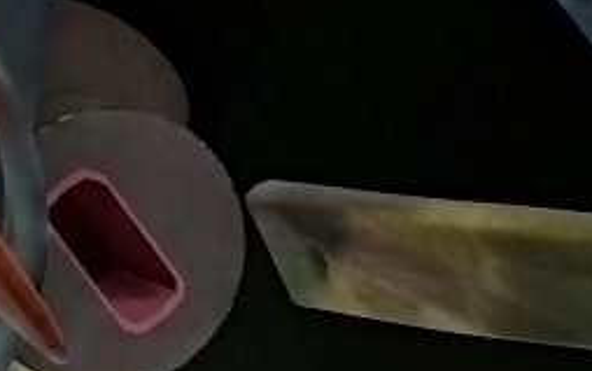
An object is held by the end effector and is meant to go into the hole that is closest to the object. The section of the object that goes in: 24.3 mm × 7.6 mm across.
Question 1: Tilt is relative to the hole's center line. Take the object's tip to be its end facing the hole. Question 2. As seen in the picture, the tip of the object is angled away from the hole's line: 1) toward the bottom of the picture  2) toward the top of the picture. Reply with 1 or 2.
1

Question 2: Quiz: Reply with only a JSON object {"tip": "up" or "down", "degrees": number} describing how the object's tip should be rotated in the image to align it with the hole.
{"tip": "up", "degrees": 5}

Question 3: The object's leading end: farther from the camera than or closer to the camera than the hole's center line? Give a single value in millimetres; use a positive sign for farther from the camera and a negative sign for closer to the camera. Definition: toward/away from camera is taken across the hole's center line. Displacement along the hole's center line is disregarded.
21.4

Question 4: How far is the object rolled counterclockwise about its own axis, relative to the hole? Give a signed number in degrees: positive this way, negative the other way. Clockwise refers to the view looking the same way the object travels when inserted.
-11

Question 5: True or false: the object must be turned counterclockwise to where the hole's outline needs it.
True
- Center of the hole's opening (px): x=113, y=250
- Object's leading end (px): x=280, y=242
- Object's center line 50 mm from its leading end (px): x=406, y=257
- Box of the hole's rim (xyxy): [48, 179, 176, 323]
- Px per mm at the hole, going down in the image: 5.4
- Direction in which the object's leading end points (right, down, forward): [-0.43, -0.07, 0.90]
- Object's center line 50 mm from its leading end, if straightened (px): x=404, y=282
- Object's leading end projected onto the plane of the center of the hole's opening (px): x=233, y=227
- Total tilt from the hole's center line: 5°
